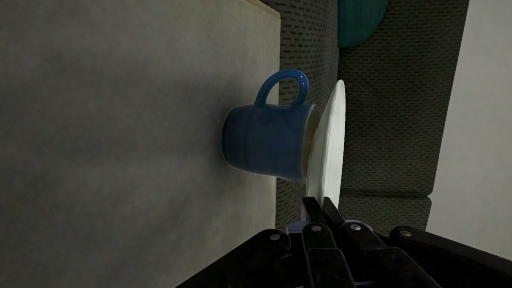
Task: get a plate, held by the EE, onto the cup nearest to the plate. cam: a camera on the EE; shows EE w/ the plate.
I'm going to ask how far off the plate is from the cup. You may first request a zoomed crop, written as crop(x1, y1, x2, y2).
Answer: crop(160, 40, 400, 280)
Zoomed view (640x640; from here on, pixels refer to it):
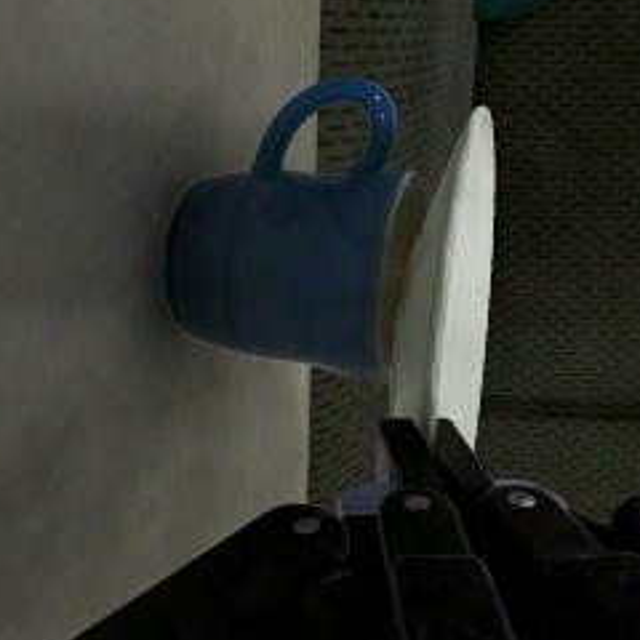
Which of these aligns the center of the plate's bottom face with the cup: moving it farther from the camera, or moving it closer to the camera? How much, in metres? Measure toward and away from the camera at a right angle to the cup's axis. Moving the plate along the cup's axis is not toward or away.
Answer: Unclear from this view: probably between 0.009 m closer and 0.008 m farther. A closer look or another angle would help.
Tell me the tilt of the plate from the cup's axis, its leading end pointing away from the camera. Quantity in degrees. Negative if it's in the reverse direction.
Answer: -1
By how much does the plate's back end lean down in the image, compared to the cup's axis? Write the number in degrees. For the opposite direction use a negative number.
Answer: -1
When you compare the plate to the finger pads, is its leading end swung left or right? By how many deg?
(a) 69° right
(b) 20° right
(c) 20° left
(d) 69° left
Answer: d
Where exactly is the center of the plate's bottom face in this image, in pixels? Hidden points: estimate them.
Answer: [412, 351]
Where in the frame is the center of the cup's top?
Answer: [406, 277]
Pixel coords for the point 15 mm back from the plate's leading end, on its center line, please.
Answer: [465, 358]
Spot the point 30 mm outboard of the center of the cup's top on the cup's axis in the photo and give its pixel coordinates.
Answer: [514, 288]
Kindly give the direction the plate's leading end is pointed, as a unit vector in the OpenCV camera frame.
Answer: [-0.93, -0.08, 0.35]
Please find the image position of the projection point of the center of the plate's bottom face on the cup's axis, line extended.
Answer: [419, 279]
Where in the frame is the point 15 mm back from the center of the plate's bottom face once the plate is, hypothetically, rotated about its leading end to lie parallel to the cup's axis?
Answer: [465, 359]
